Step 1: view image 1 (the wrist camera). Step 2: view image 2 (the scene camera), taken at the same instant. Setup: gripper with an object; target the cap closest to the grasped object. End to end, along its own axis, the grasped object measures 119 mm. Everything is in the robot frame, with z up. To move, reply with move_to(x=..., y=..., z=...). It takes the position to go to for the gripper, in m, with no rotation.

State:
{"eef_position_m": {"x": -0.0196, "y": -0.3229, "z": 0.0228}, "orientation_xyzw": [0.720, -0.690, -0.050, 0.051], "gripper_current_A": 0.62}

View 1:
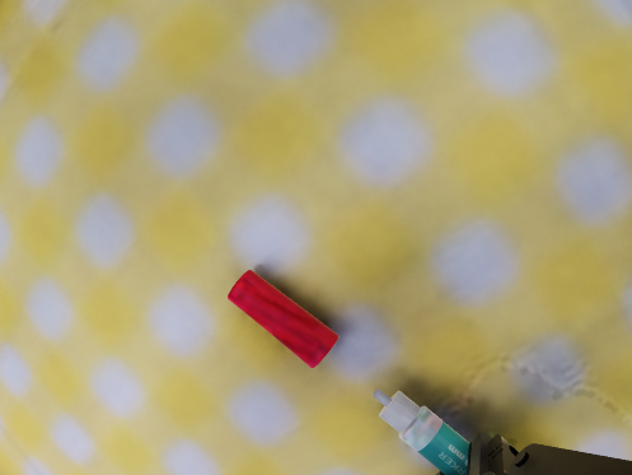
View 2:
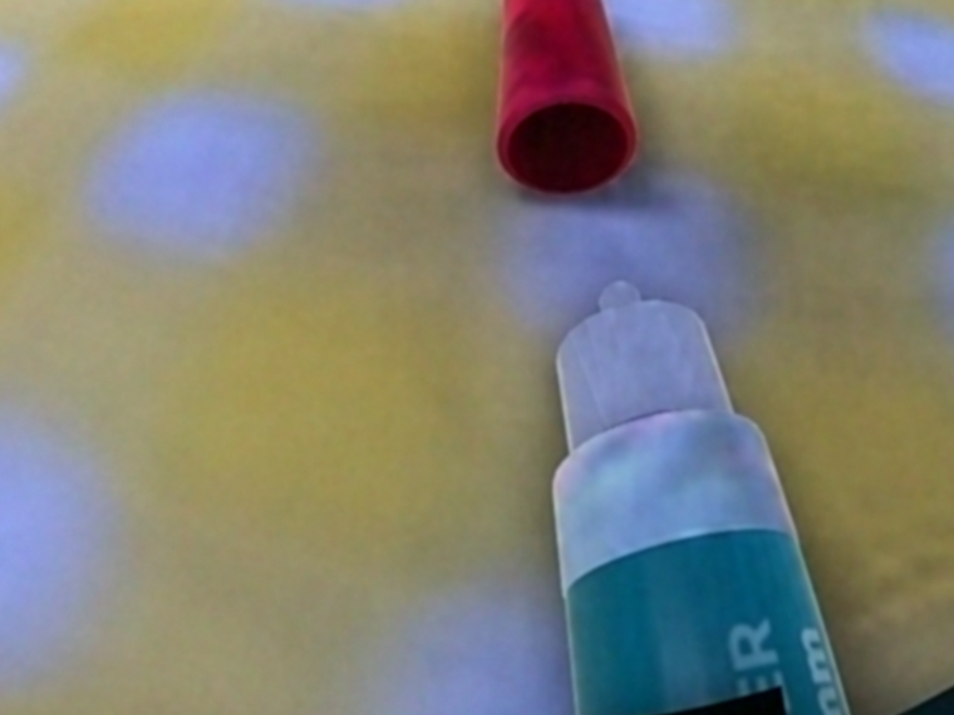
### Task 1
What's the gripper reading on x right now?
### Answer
-0.0196 m

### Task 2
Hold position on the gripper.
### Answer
move_to(x=-0.0196, y=-0.3229, z=0.0228)

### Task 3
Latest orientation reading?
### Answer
[0.720, -0.690, -0.050, 0.051]
